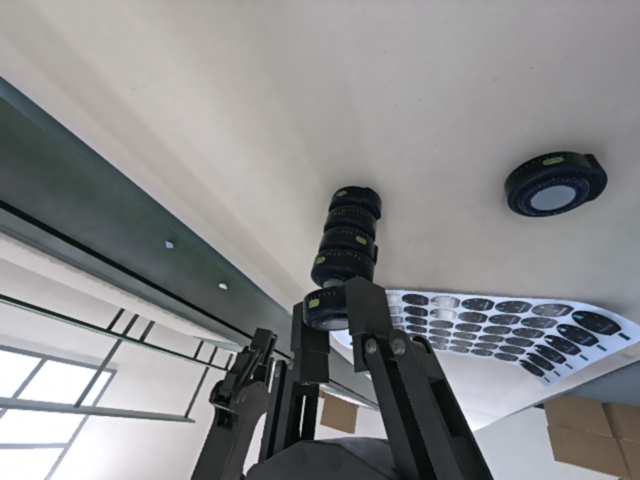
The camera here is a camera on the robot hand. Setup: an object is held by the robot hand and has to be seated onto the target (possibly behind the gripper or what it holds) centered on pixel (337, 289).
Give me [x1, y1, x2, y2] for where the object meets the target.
[280, 250, 380, 350]
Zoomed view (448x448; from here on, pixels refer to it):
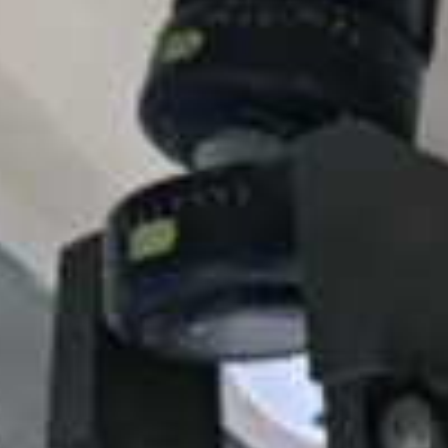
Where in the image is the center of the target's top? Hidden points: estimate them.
(258, 175)
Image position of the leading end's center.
(251, 214)
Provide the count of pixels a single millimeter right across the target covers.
9.4
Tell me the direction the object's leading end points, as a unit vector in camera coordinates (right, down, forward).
[-0.05, -0.83, 0.56]
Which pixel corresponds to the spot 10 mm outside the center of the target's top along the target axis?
(239, 265)
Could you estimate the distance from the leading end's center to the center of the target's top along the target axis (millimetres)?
5 mm
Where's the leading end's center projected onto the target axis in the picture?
(249, 219)
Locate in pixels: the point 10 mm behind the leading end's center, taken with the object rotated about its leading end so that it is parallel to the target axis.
(232, 309)
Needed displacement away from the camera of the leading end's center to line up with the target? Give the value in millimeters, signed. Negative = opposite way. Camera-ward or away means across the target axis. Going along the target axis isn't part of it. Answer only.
2
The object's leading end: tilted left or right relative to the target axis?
Left
